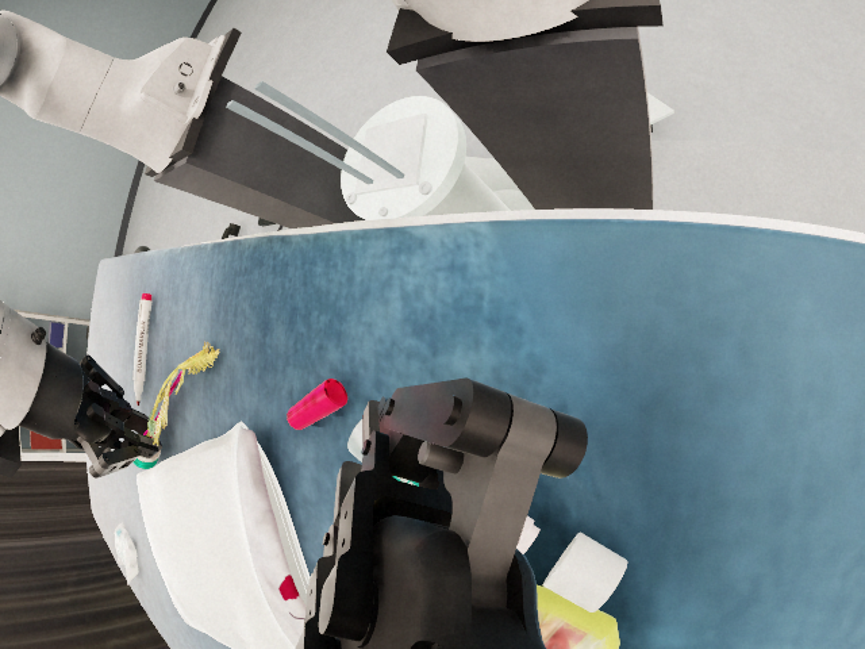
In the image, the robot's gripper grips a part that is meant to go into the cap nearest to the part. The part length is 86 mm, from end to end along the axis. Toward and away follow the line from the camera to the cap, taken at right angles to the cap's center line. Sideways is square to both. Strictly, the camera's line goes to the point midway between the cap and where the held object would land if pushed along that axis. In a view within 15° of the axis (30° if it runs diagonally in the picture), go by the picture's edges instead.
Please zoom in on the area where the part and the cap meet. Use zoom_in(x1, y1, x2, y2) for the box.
zoom_in(480, 480, 620, 620)
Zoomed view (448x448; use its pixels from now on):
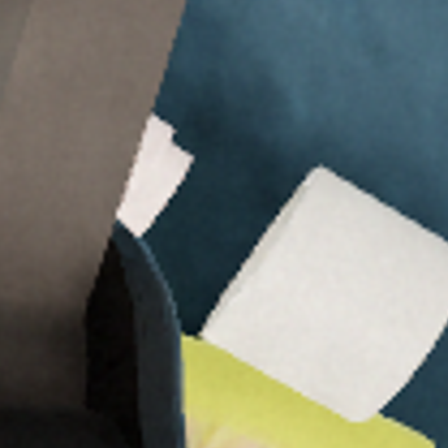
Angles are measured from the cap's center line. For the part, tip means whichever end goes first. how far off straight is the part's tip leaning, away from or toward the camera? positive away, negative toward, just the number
+6°
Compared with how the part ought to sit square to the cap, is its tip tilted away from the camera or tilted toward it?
Away from the camera
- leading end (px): (147, 218)
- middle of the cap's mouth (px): (260, 250)
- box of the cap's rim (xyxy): [208, 176, 311, 323]
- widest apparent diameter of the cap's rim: 179 px
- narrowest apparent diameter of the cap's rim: 11 px
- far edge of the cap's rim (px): (255, 249)
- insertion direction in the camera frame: [0.76, 0.41, -0.50]
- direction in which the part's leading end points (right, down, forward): [0.77, 0.47, -0.43]
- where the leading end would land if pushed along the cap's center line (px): (243, 277)
